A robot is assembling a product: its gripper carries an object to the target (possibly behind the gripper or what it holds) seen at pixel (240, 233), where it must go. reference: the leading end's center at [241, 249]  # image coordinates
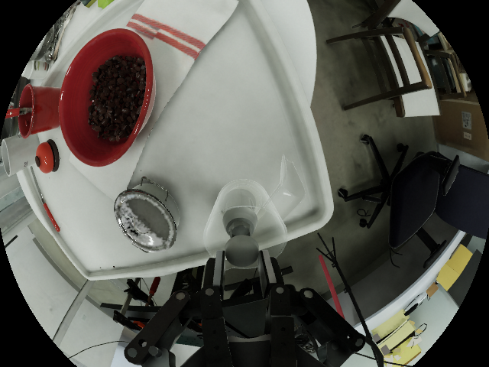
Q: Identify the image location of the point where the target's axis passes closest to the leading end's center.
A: [240, 253]

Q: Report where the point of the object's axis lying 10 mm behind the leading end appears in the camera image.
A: [242, 256]

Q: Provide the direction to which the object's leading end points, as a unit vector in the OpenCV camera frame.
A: [-0.06, -0.23, 0.97]

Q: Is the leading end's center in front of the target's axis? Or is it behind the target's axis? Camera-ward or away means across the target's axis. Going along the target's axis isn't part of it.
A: In front

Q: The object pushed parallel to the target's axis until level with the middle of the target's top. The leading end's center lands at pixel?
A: [241, 229]

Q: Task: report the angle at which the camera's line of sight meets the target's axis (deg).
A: 38.1

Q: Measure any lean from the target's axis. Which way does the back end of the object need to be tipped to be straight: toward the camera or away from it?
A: The back end needs to be tipped away from the camera.

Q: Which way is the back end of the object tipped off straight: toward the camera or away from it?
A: The back end is tipped toward the camera.
